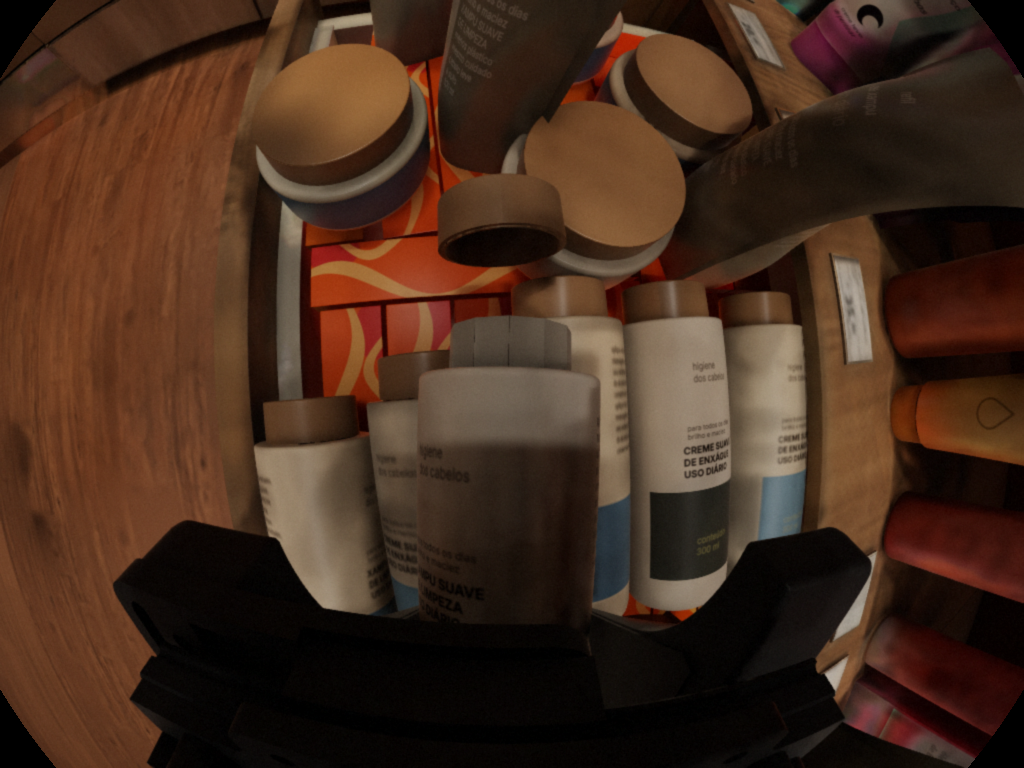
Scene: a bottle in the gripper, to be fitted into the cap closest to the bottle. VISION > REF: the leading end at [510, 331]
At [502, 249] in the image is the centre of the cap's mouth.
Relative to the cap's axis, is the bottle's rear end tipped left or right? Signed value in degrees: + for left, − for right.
6
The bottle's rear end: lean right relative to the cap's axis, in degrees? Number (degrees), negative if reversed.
-6
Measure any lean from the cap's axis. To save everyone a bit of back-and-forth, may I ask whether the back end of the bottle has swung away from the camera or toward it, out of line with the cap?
Toward
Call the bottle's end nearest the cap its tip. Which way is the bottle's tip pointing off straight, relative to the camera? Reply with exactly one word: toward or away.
away
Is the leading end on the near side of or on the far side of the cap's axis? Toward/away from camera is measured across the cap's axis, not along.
near side
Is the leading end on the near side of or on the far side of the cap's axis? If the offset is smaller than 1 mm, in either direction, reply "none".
near side
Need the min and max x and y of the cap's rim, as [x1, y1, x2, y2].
[445, 228, 560, 266]
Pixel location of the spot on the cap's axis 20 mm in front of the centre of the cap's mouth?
[506, 303]
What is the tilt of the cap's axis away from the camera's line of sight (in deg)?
71
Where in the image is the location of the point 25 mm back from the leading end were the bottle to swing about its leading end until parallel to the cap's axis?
[516, 407]
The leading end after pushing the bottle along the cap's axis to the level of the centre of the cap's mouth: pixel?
[503, 243]
